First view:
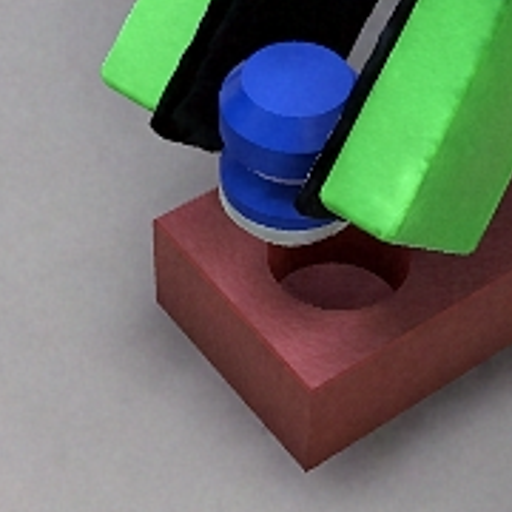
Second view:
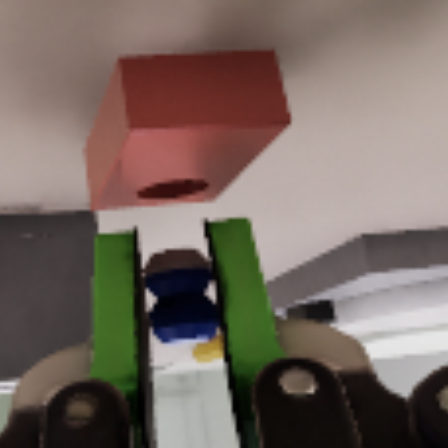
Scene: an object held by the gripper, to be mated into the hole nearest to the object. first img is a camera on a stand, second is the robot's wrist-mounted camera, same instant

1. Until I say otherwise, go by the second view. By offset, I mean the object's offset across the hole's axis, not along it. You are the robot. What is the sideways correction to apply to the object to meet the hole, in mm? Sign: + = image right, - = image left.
+1.5 mm
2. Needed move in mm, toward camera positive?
6.1 mm
